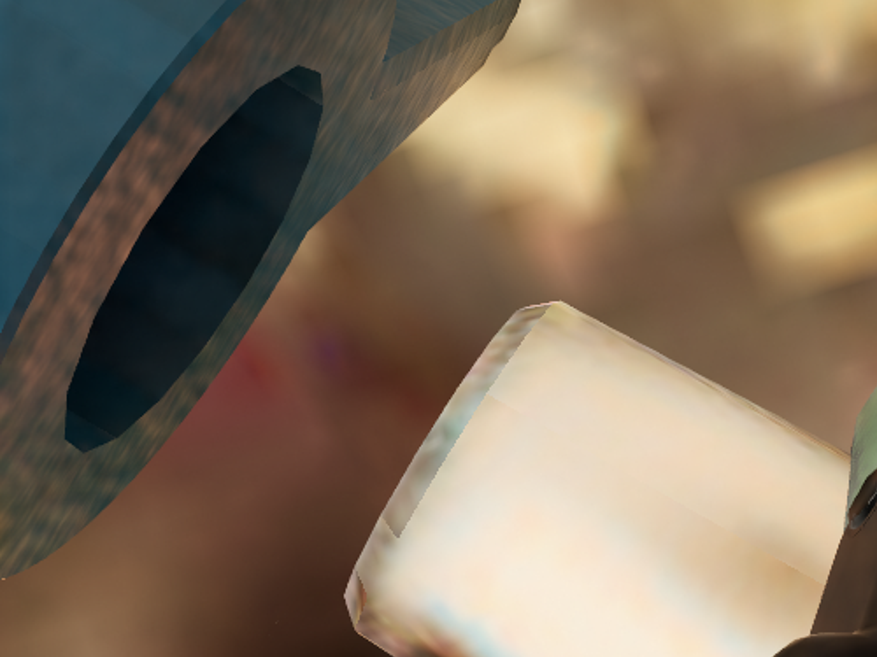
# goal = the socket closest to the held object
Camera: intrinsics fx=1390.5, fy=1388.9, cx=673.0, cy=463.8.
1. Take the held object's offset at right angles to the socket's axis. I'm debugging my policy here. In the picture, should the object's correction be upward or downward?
Upward

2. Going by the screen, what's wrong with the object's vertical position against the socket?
It's low

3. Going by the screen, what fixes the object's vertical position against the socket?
Bring it higher

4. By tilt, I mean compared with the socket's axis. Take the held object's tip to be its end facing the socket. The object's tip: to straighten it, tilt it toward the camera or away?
Toward, by 3°.
